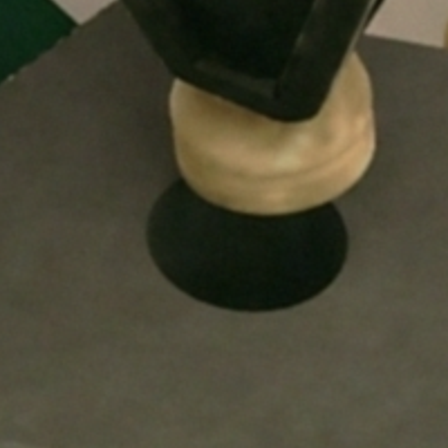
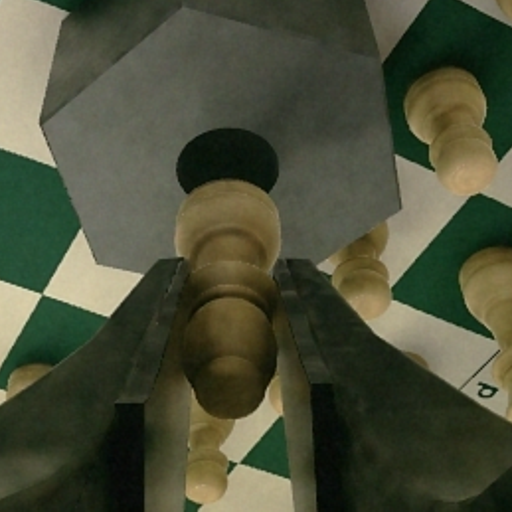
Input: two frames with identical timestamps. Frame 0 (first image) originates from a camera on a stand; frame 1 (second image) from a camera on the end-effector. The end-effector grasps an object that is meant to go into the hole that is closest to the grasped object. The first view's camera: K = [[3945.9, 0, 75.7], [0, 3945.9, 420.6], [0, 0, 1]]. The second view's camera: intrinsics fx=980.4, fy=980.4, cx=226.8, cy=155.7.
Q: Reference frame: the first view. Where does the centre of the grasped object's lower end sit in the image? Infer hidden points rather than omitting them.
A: (275, 148)
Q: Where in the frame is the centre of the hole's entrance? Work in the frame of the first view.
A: (247, 236)
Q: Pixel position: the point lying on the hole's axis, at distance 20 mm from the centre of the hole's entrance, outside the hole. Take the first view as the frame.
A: (266, 74)
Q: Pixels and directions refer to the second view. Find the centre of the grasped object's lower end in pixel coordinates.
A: (227, 223)
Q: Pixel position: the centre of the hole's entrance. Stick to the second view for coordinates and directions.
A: (227, 169)
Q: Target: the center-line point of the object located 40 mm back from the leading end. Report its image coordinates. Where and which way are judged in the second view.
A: (230, 385)
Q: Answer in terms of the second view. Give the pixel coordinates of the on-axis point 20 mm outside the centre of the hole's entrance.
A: (230, 247)
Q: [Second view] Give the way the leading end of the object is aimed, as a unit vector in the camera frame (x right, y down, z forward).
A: [-0.01, -0.46, 0.89]
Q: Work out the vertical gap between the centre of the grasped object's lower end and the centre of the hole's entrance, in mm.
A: 12.1 mm
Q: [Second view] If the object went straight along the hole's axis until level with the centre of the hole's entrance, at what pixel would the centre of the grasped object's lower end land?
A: (226, 177)
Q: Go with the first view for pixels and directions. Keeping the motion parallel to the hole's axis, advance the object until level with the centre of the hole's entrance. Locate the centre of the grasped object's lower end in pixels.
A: (263, 245)
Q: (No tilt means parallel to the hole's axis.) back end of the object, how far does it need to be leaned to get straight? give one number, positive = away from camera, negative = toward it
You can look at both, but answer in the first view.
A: -2.0°
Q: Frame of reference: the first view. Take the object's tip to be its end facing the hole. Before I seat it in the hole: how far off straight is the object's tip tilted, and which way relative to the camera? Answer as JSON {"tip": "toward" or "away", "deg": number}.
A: {"tip": "toward", "deg": 2.0}
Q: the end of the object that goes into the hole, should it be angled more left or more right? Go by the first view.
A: left
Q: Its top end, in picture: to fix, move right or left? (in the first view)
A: right
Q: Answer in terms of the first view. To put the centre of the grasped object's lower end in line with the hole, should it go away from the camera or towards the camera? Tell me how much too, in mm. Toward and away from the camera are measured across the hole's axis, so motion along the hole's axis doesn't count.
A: Away, 0.8 mm
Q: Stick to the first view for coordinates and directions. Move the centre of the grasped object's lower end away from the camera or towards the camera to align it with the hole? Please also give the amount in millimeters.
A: Away, 0.8 mm
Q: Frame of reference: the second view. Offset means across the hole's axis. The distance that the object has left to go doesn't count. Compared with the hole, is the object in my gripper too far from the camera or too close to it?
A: It's too far from the camera.
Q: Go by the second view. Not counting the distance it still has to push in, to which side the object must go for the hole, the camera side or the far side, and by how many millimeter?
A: To the camera side, 1.7 mm.
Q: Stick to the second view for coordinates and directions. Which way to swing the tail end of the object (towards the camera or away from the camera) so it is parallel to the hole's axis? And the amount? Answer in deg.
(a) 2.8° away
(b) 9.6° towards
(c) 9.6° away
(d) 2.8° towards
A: c
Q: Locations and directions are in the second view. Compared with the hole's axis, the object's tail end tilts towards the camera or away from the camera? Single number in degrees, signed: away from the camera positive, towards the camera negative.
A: -9.6
